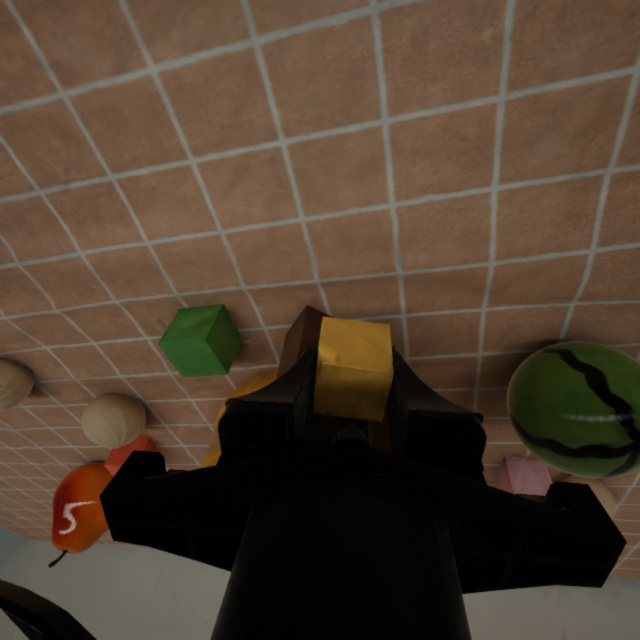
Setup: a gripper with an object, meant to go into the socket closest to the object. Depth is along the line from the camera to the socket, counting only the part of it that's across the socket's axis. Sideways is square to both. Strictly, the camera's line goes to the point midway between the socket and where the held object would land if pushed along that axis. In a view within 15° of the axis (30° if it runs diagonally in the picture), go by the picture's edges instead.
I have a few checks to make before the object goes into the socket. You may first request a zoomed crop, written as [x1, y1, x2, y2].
[260, 320, 430, 490]
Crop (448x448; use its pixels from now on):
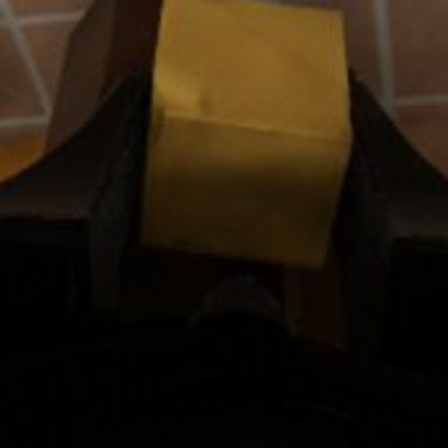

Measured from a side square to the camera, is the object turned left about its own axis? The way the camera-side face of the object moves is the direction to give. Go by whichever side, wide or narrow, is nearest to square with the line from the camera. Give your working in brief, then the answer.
Across its leading end, its midline runs from (148, 179) to (318, 198)
Square to the camera, that would run from (149, 173) to (318, 204)
So it's rolled about 6° right
Final answer: No

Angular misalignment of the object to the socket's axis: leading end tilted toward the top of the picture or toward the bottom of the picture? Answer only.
Down

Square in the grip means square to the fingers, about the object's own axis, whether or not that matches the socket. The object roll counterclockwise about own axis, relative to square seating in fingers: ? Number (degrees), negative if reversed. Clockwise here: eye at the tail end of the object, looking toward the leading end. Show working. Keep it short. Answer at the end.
Across its leading end, its midline runs from (148, 179) to (318, 198)
Square in the fingers, that would run from (148, 178) to (318, 198)
So it's rolled about 0°
Final answer: 0

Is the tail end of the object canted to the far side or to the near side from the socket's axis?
Near side

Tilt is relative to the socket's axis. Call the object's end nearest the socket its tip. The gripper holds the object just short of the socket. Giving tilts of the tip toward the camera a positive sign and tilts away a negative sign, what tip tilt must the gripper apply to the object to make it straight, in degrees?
+10°

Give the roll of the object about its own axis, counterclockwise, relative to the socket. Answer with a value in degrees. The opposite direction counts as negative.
-1

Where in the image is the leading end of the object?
(233, 188)

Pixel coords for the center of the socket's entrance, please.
(209, 209)

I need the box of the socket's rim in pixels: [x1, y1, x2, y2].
[120, 107, 283, 321]

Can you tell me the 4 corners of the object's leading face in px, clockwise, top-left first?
(156, 117), (315, 135), (322, 270), (139, 249)

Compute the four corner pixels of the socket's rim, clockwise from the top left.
(141, 107), (283, 168), (283, 321), (120, 259)

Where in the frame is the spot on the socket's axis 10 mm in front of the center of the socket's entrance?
(235, 186)

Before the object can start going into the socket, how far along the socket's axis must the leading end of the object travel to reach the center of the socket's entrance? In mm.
9.4 mm

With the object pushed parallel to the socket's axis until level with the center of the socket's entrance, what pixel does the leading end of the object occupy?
(209, 211)

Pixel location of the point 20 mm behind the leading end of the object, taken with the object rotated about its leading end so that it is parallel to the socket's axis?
(289, 136)
